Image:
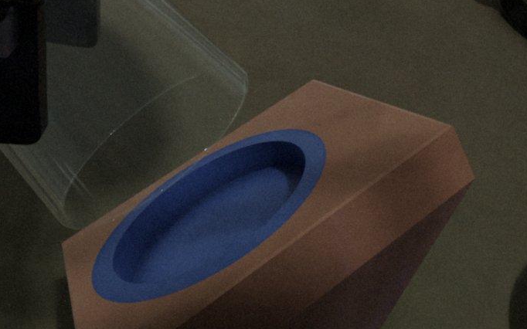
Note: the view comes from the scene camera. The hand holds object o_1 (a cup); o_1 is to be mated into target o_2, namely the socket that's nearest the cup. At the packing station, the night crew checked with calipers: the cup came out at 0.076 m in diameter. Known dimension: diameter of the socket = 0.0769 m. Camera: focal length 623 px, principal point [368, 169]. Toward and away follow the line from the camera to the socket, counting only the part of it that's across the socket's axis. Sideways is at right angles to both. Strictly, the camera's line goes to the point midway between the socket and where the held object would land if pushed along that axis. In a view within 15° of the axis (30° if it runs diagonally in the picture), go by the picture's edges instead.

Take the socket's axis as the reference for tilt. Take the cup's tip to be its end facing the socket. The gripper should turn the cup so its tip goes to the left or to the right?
So the tip goes to the left.
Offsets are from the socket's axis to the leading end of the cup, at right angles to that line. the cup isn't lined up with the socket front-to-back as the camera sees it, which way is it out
forward, toward the camera
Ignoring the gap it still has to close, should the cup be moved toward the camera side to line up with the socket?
No
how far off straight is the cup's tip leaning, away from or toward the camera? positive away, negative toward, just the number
+4°
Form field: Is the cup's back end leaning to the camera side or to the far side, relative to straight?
The back end leans 4° to the camera side.
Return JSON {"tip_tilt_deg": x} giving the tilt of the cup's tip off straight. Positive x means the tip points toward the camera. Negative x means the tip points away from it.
{"tip_tilt_deg": -4}
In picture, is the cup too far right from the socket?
No
